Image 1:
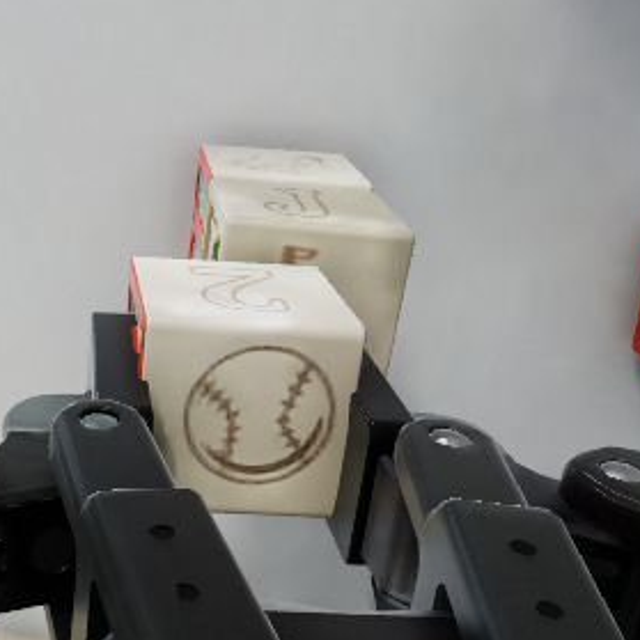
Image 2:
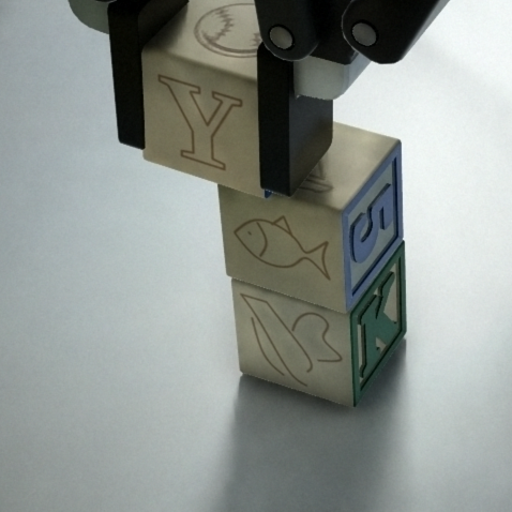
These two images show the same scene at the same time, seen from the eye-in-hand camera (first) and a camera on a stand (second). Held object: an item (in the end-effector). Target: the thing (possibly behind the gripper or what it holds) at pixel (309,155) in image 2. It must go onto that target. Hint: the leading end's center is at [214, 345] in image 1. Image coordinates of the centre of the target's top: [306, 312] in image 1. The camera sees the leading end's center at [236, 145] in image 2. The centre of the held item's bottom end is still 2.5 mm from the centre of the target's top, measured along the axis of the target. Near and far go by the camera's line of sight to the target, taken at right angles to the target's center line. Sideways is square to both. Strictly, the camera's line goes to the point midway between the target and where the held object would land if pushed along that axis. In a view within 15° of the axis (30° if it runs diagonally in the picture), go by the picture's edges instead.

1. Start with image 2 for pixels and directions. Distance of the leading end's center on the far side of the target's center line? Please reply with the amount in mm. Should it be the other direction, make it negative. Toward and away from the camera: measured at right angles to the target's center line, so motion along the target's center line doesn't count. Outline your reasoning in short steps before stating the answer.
Image 2: leading end at [236, 145], target at [309, 155]
Image 1: leading end at [214, 345], target at [306, 312]
Let g be the gap along the axis, d the offset away from image 2's camera, and s the offset to the right in image 2
s ≈ -15.9 mm
In image 2 it looks 3.1 mm out along the axis: 0.8 g + 0.59 d + 0.01 s = 3.1
In image 1 it looks -1.5 mm out along the axis: 0.39 g - 0.92 d + 0.02 s = -1.5
Solving: g = 2.4 mm, d = 2.3 mm
So: 2.3
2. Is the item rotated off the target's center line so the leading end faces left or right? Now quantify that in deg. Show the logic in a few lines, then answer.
Leading end at [236, 145]
30 mm back along its center line: [234, 31]
If it were straight, that would be at [226, 30]
The difference has a component of 7.5 px right
At about 4.77 px/mm, that's 7.5 / 4.77 = 1.6 mm
Its rear end leans asin(1.6 / 30) = 3° that way, so its leading end points left
So: Left, 3°
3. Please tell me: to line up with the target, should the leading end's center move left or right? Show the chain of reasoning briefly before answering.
Leading end at [236, 145], target at [309, 155]
Gap along the axis ≈ 2.5 mm
Pushed straight on, it lands at [237, 154]
Its miss has a component of 72.1 px left
Scale that way ≈ 4.54 px/mm
Offset = 72.1 / 4.54 = 15.9 mm
So: Right
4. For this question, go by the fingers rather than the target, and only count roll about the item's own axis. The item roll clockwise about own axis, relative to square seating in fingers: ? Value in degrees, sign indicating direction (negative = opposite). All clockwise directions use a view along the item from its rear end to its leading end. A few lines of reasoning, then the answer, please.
Across its leading end, its midline runs from [176, 127] to [297, 164]
Square in the fingers, that would run from [176, 127] to [297, 164]
So it's rolled about 0°
So: 0
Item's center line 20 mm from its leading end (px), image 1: [233, 394]
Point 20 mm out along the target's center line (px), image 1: [329, 359]
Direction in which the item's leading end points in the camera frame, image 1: [-0.02, -0.34, 0.94]
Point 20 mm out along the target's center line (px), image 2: [305, 80]
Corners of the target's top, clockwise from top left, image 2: [280, 103], [403, 137], [341, 212], [214, 175]
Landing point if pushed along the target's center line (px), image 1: [213, 339]
